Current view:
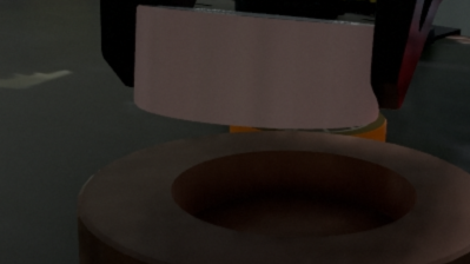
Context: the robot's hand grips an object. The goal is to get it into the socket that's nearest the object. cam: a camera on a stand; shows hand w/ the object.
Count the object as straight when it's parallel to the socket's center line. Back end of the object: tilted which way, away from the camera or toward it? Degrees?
Away from the camera, 7°
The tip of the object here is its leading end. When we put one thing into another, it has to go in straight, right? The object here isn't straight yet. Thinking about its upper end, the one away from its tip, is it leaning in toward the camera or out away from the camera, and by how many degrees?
Out away from the camera, 7 degrees.
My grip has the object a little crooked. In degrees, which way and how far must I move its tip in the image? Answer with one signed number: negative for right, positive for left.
-2°
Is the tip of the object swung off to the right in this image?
No.
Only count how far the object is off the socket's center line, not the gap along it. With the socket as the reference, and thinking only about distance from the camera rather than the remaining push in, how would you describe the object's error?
Further from the camera than the target
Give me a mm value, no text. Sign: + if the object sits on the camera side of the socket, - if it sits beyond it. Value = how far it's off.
-2.4
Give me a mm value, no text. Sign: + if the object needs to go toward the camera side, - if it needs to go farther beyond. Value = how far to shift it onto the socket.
2.4
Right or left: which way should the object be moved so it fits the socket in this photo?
right
